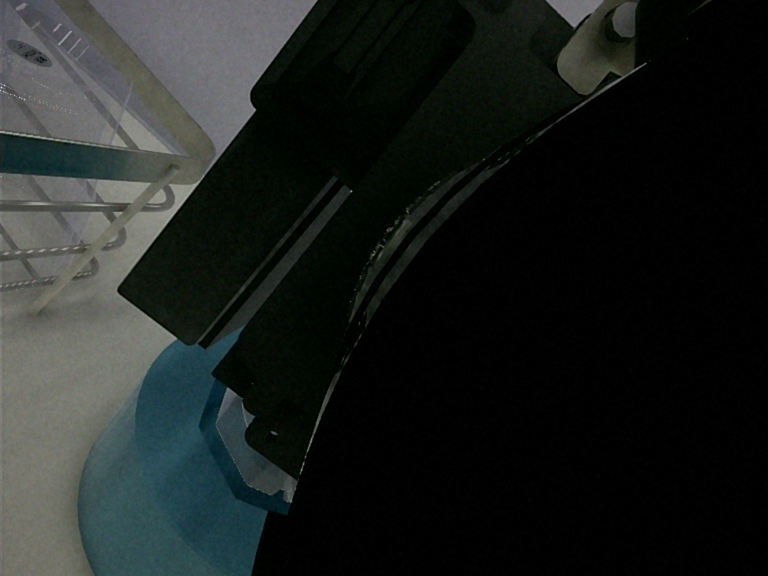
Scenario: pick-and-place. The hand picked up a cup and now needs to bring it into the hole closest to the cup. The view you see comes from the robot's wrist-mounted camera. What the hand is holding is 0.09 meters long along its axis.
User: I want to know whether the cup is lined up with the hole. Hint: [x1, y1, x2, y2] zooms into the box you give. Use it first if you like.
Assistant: [90, 246, 420, 576]
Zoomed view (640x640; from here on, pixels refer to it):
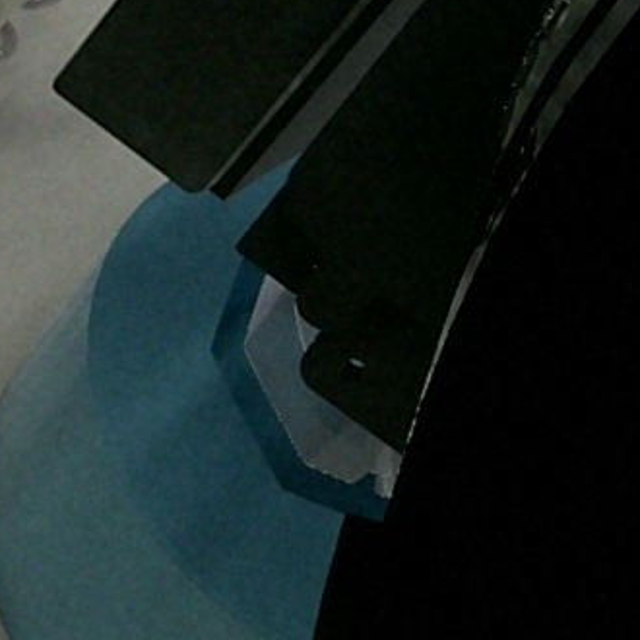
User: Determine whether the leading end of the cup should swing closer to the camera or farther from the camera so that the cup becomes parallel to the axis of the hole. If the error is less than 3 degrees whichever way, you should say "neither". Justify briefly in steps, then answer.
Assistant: If it were straight, the cup would be seen about 47° from end-on
It's seen about 46° from end-on
Its back end leans 47 - 46 = 1° closer to the camera, so its leading end points farther from the camera
Answer: neither
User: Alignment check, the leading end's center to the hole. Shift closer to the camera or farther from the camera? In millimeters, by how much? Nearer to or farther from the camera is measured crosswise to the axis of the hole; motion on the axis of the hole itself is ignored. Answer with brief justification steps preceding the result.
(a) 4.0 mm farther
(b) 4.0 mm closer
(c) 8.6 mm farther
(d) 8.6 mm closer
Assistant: Leading end at (384, 357), hole at (377, 361)
Gap along the axis ≈ 6.1 mm
Pushed straight in, it lands at (369, 372)
Its miss has a component of 13.4 px closer to the camera
Scale that way ≈ 3.31 px/mm
Offset = 13.4 / 3.31 = 4.0 mm
Answer: a
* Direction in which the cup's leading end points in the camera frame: [-0.64, 0.66, 0.39]
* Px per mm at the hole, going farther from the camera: 3.2
